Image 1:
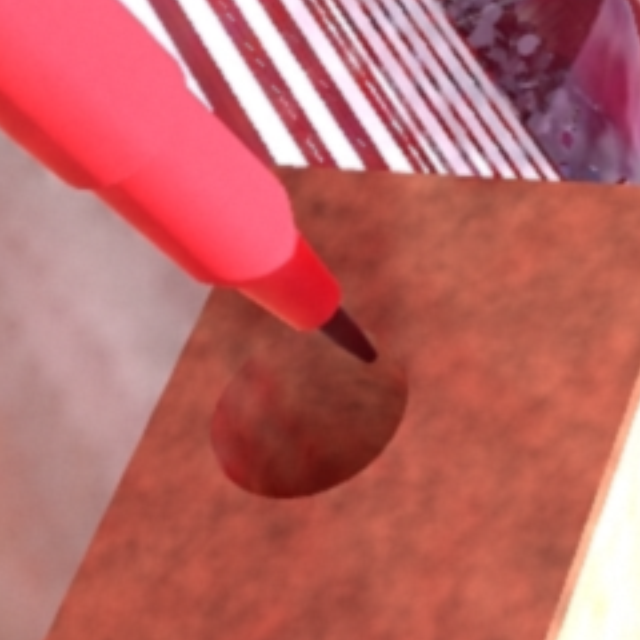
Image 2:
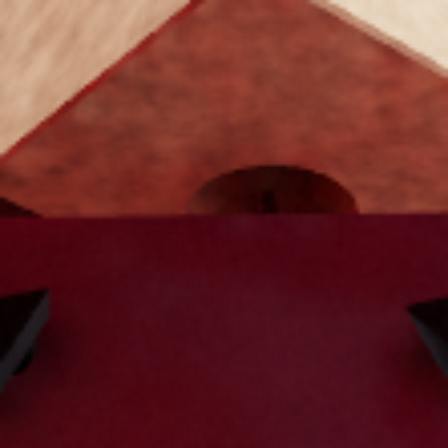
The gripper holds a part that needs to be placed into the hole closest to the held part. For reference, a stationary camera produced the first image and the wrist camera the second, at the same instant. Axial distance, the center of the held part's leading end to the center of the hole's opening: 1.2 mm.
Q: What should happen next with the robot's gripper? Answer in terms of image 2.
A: Tilt the part's back end 12° nearer to the camera, pivoting on its leading end. Move the part 6.0 mm further from the camera. Then guide it straight in.
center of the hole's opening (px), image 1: (307, 409)
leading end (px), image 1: (374, 360)
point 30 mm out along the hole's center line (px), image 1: (141, 138)
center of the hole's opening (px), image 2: (271, 217)
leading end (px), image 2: (269, 188)
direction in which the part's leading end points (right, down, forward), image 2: [-0.04, -0.88, 0.47]
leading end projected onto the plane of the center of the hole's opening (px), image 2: (268, 176)
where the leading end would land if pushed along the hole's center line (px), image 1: (380, 370)
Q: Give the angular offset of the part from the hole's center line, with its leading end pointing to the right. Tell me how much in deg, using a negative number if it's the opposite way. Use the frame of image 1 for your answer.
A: 12
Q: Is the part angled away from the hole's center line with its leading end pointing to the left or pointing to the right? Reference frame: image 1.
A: right
